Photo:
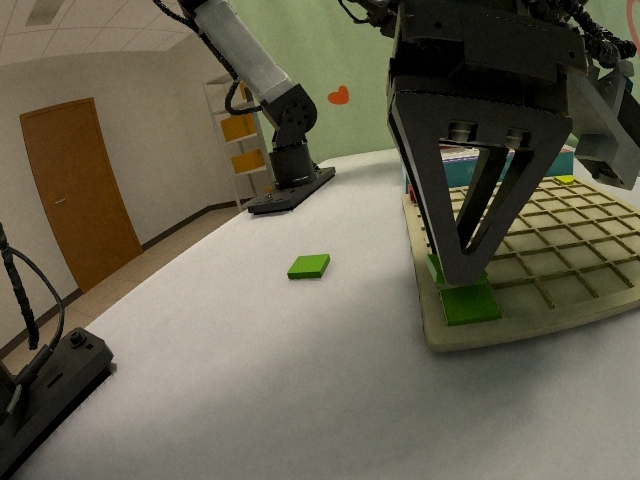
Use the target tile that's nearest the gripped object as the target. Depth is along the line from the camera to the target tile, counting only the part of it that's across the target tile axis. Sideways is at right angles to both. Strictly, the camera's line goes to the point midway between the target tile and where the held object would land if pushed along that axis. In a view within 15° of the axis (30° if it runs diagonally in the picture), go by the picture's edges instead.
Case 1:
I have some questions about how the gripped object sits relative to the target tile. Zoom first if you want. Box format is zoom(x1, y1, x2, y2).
zoom(370, 220, 510, 360)
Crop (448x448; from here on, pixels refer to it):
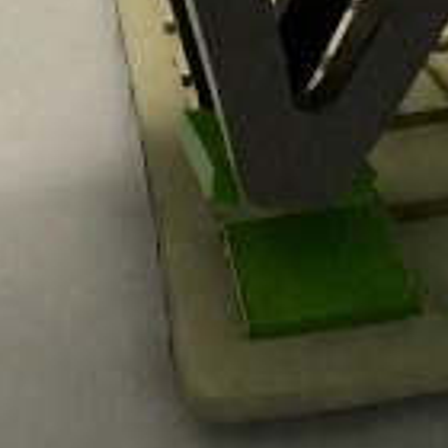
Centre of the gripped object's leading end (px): x=270, y=170
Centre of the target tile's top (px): x=316, y=259
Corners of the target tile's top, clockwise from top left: x=222, y=222, x=372, y=201, x=419, y=301, x=247, y=327
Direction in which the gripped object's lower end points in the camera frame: [0.01, 0.96, 0.30]
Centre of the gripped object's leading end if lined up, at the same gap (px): x=318, y=209
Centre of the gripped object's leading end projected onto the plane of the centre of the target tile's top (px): x=270, y=219

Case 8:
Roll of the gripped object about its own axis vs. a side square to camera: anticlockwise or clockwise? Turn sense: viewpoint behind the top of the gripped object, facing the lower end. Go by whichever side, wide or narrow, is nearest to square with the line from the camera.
Anticlockwise

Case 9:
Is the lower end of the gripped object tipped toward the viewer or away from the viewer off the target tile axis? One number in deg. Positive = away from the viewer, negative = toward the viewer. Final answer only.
-10.6

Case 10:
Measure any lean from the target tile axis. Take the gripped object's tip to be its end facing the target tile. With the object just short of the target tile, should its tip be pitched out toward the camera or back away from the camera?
Back away from the camera

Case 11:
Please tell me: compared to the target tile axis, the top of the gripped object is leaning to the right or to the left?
Right

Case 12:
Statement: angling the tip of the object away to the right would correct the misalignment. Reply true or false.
true

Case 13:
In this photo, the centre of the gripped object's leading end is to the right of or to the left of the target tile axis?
Left

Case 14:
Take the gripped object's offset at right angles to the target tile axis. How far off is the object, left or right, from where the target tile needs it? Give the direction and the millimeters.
7 mm left

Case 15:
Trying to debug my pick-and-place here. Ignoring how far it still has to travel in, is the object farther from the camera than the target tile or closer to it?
Farther

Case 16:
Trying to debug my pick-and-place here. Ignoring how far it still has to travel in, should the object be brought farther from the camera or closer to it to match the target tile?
Closer
